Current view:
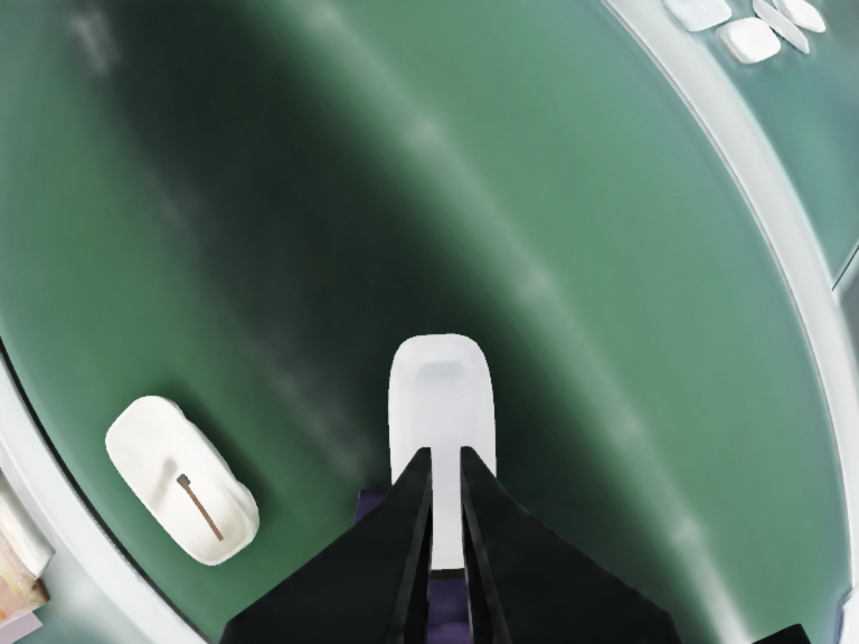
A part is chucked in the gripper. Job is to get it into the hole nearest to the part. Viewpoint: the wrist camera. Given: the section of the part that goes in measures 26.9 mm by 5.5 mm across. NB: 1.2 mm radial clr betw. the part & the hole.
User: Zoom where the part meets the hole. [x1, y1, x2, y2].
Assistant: [290, 190, 740, 640]
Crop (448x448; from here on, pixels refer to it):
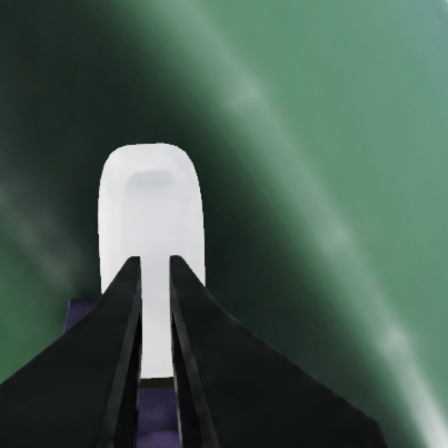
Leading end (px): (155, 376)
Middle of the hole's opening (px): (157, 380)
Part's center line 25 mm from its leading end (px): (153, 301)
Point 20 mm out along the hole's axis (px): (156, 326)
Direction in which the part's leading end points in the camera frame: [0.03, 1.00, -0.05]
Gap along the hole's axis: 4 mm
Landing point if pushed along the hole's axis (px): (155, 386)

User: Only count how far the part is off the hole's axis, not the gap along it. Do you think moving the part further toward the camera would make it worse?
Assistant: Yes

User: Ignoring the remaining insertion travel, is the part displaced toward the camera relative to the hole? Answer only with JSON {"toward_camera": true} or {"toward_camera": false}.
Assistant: {"toward_camera": true}

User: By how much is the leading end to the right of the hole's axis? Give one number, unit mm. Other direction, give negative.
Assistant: 0

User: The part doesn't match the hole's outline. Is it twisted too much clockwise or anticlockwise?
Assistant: clockwise

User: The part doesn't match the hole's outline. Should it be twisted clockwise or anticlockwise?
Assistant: anticlockwise

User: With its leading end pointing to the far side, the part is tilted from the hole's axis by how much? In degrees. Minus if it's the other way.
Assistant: -4

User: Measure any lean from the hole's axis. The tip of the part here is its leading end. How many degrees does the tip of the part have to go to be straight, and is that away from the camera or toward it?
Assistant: 4°, away from the camera

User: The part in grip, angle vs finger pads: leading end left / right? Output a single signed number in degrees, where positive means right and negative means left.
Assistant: 0
